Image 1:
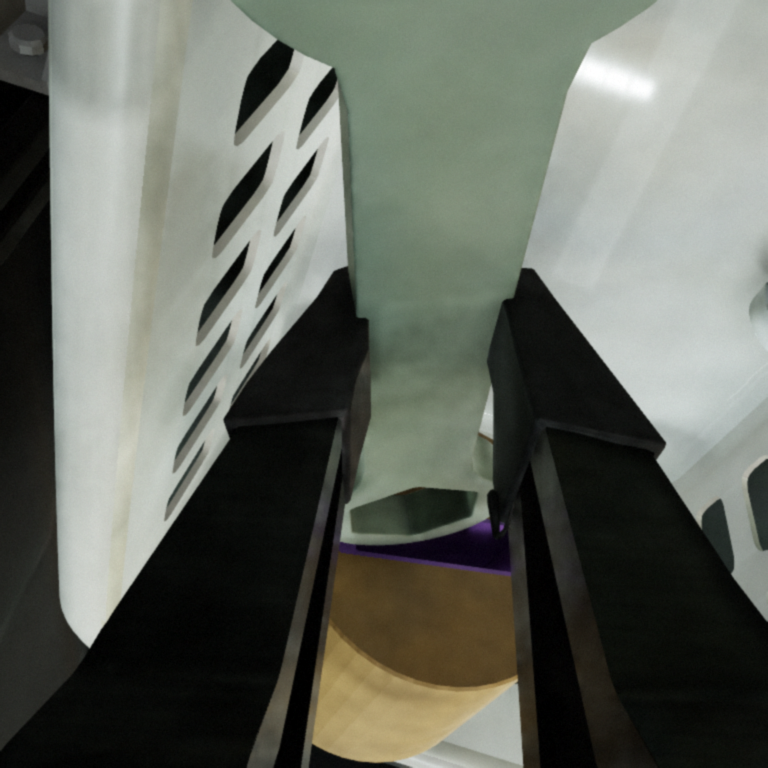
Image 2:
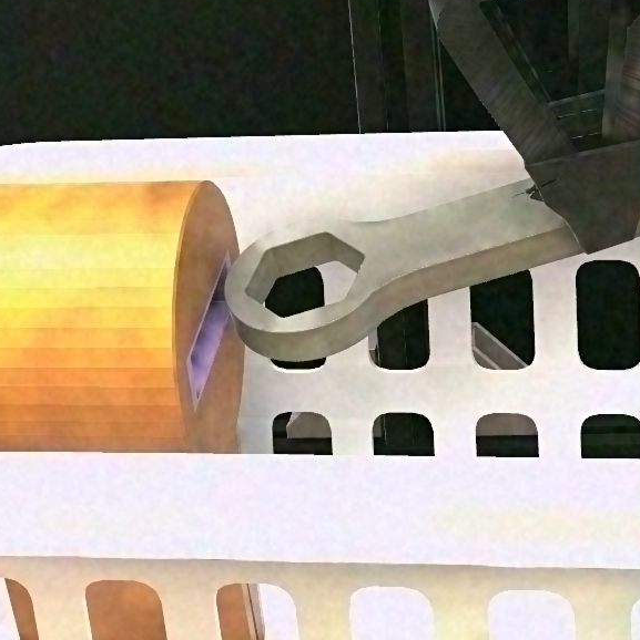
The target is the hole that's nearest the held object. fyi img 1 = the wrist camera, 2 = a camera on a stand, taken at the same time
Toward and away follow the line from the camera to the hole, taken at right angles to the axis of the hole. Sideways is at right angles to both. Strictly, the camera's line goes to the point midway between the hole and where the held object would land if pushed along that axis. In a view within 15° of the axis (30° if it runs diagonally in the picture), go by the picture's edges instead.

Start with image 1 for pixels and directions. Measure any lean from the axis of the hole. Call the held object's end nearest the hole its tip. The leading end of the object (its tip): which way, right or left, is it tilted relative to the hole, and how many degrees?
Right, 8°
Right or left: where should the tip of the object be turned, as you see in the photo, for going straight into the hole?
left
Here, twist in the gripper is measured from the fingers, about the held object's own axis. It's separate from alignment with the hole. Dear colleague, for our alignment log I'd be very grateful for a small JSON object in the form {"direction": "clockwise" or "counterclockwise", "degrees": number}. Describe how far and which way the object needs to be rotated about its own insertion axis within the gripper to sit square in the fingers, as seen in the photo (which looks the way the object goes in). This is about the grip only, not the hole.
{"direction": "clockwise", "degrees": 11}
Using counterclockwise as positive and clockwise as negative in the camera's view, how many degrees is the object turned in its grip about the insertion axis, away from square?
+11°
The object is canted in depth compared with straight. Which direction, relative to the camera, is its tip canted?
Away from the camera
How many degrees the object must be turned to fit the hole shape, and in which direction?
10° clockwise
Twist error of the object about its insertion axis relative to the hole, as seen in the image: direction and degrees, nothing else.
counterclockwise 10°
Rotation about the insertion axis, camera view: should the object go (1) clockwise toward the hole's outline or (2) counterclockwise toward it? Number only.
1
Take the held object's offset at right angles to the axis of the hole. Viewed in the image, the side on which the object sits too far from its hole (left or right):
Left
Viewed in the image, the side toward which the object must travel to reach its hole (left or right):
Right
